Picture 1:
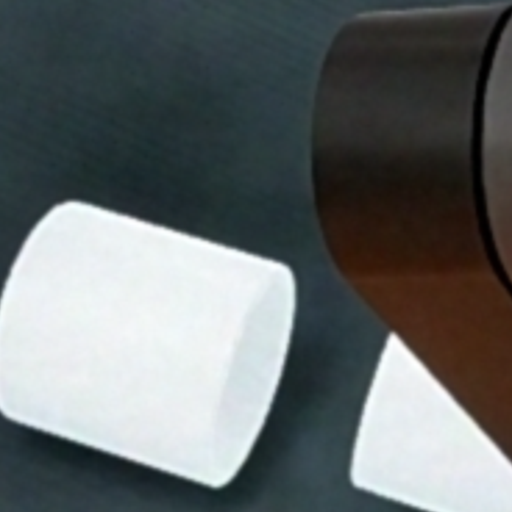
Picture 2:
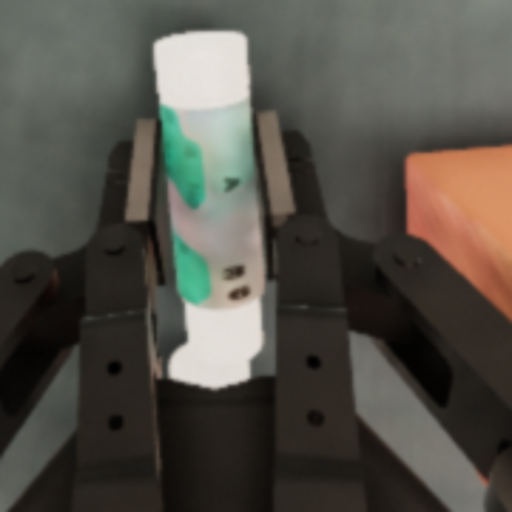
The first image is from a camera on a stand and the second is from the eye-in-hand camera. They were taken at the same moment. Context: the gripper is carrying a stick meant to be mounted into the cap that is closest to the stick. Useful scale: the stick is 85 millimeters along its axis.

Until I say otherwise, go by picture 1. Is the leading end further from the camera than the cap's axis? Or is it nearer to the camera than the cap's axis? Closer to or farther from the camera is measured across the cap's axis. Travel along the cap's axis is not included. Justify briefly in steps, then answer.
Picture 1: leading end at [388, 383], cap at [252, 377]
Picture 2: leading end at [225, 341], cap at [208, 363]
Let g be the gap along the axis, d the offset away from picture 1's camera, and s the offset downward in picture 1
s ≈ -3.5 mm
In picture 1 it looks 12.2 mm out along the axis: 0.97 g + 0.24 d = 12.2
In picture 2 it looks 5.0 mm across the axis (right is positive): -0.64 d + 0.77 s = 5.0
Solving: g = 15.6 mm, d = -12.0 mm
Answer: nearer
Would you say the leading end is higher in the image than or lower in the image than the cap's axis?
higher
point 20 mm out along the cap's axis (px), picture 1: [439, 437]
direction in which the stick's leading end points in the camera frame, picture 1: [-0.93, -0.33, 0.17]
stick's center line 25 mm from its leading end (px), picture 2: [218, 257]
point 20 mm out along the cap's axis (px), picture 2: [204, 303]
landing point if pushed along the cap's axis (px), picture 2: [228, 390]
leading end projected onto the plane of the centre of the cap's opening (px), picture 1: [235, 334]
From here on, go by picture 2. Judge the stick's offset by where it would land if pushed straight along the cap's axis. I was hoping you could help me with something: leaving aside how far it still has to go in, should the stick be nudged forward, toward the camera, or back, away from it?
back
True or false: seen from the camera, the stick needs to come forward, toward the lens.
False
